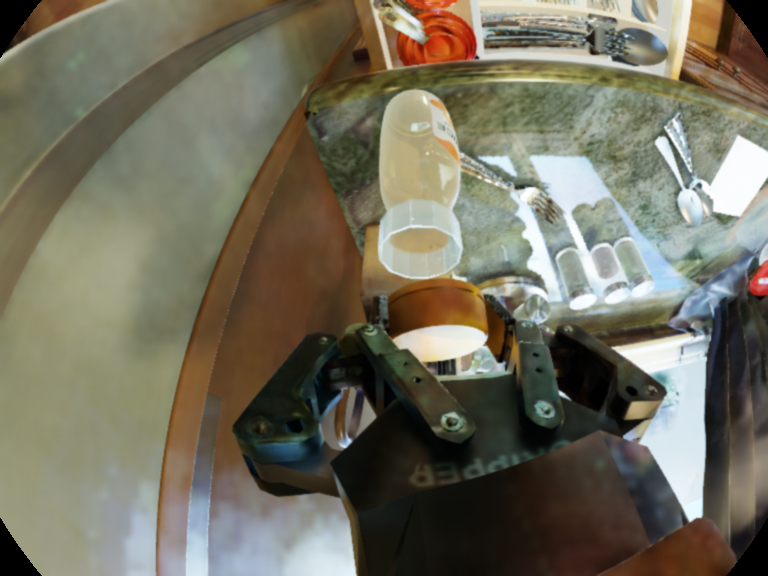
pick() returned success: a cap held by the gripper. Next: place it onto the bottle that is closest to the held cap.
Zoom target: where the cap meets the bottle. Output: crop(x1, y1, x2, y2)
crop(320, 180, 520, 380)
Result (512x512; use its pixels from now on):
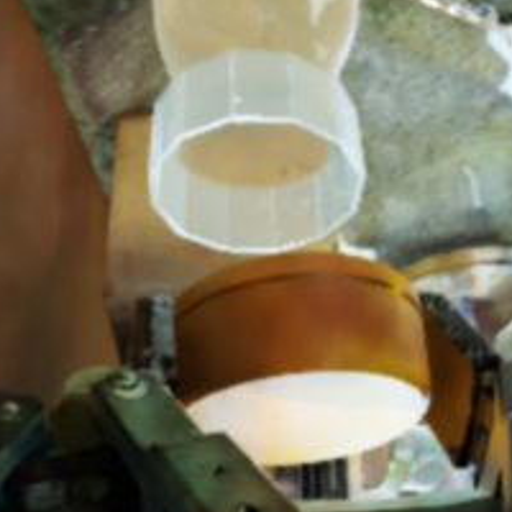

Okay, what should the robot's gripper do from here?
Tilt the cap's back end 3 degrees left, pivoting on its leading end. Move the cap 6.5 mm left and 10.2 mm to the near side. Then push it straight on.
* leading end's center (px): [292, 320]
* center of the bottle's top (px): [256, 191]
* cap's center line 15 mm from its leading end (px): [298, 384]
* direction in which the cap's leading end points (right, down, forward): [-0.01, -0.84, 0.54]
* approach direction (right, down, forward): [0.04, -0.84, 0.54]
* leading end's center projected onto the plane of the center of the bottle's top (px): [286, 218]
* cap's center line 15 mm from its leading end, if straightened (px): [294, 384]
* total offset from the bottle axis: 12.1 mm
